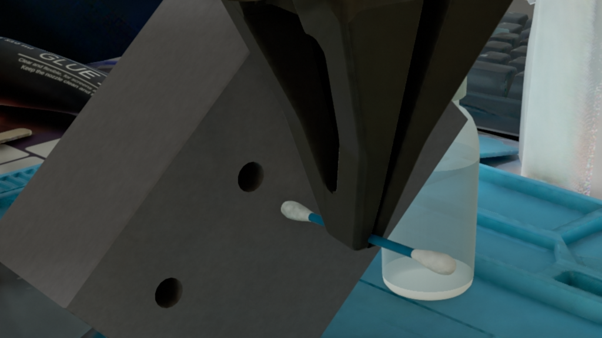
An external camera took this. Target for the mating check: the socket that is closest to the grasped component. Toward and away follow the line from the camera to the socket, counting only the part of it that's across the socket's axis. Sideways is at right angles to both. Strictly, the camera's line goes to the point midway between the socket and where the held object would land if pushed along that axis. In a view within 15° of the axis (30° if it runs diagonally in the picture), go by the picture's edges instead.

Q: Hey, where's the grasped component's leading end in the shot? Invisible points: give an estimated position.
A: (284, 207)
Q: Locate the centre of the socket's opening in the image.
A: (250, 177)
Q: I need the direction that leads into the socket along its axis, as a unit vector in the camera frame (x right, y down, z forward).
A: [-0.60, -0.26, 0.76]
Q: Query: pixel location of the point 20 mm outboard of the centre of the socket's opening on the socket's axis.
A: (292, 196)
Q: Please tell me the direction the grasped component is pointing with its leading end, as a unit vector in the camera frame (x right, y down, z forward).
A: [-0.50, -0.15, 0.85]
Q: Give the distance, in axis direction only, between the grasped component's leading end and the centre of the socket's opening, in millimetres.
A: 26.8 mm
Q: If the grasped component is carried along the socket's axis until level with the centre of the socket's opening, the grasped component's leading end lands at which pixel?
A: (229, 180)
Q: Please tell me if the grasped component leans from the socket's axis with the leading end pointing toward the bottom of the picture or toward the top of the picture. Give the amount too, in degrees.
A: Down, 3 deg
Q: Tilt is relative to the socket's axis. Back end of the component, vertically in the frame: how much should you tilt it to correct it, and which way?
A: 3°, down
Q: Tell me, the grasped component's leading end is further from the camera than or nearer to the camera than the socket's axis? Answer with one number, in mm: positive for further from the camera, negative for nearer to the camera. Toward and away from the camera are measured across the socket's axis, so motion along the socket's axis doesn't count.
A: -6.5
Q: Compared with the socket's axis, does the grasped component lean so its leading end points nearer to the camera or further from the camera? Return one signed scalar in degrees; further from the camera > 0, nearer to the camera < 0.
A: 10
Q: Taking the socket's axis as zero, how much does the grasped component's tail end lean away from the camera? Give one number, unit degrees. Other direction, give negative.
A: -10
